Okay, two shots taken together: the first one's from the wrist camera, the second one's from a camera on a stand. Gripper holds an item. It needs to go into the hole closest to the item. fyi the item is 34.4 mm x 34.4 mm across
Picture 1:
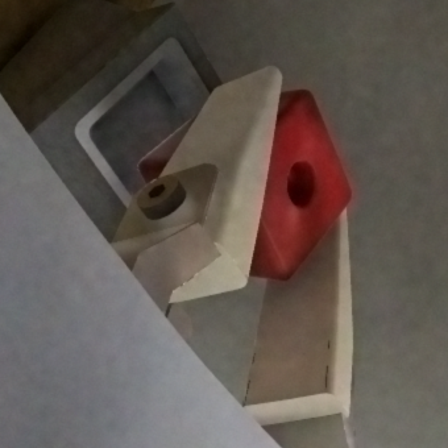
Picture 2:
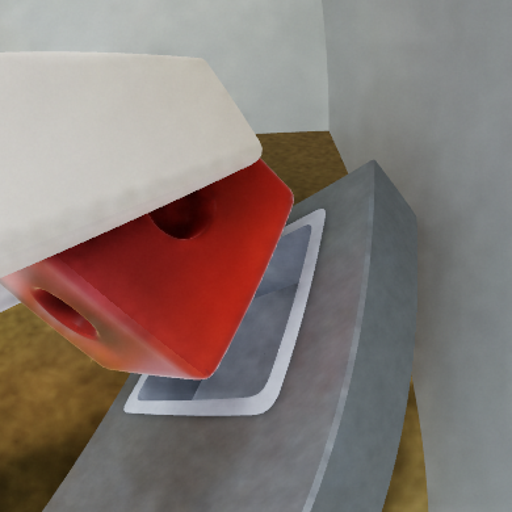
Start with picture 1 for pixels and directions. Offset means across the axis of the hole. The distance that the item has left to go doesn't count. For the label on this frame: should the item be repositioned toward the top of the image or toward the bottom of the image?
Top
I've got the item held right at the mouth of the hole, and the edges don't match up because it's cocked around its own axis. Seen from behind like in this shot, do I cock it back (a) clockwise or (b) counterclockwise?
b
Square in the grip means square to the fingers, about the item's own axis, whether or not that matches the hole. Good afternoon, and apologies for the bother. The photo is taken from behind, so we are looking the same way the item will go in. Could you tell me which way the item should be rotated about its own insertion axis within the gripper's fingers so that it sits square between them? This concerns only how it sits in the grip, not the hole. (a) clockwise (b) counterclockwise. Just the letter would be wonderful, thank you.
b
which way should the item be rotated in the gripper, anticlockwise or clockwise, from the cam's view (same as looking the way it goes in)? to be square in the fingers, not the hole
anticlockwise
